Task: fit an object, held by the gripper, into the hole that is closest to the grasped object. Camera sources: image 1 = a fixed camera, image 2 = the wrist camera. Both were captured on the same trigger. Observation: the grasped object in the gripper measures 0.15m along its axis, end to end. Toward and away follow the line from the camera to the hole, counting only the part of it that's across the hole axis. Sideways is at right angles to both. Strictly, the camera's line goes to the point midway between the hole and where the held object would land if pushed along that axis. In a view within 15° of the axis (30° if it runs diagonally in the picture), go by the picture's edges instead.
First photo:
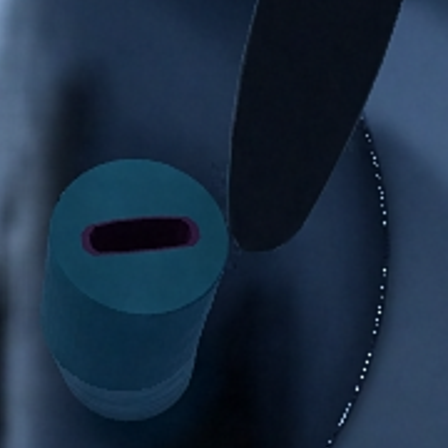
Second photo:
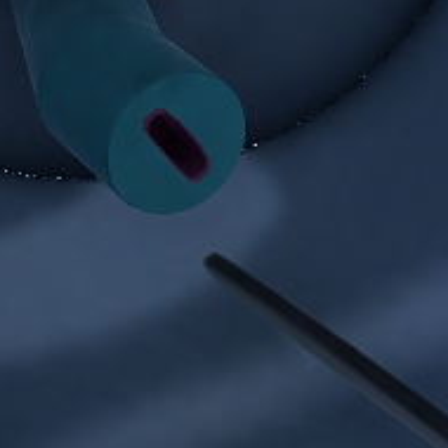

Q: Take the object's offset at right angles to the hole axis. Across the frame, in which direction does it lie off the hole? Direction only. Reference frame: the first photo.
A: right

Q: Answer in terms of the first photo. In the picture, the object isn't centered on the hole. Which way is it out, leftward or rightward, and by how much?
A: Rightward, 13.0 mm

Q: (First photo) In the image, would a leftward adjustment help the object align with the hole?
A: Yes

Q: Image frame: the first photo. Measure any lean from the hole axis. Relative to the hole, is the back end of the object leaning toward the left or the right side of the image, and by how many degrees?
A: Toward the left side, 3 degrees

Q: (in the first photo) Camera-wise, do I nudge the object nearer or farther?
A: farther

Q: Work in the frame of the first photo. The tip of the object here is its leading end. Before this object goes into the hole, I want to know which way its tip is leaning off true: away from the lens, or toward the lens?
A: Toward the lens
